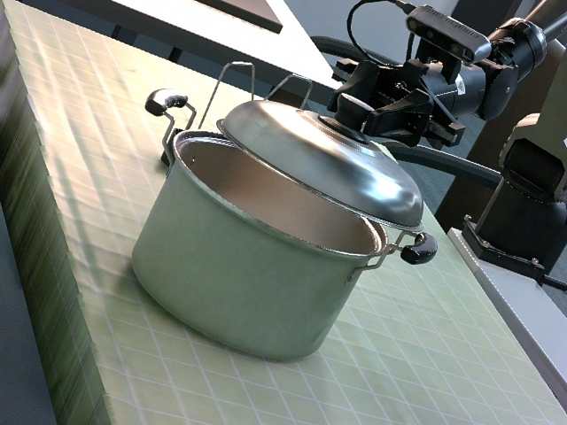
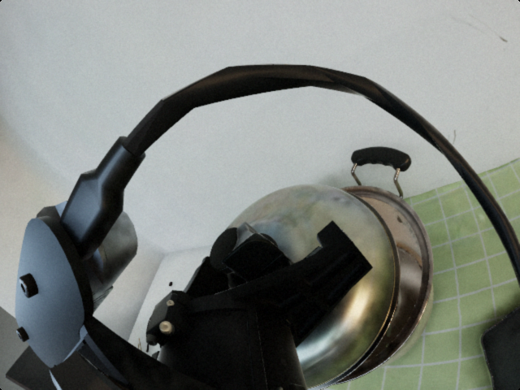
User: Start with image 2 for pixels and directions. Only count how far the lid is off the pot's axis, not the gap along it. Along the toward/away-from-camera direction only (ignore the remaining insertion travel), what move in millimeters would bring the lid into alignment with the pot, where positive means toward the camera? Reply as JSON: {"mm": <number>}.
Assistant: {"mm": 8}
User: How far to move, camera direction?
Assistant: 8 mm toward the camera.
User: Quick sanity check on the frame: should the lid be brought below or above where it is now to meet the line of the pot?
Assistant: Above
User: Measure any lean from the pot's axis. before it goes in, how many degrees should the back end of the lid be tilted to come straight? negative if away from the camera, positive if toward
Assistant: -7°
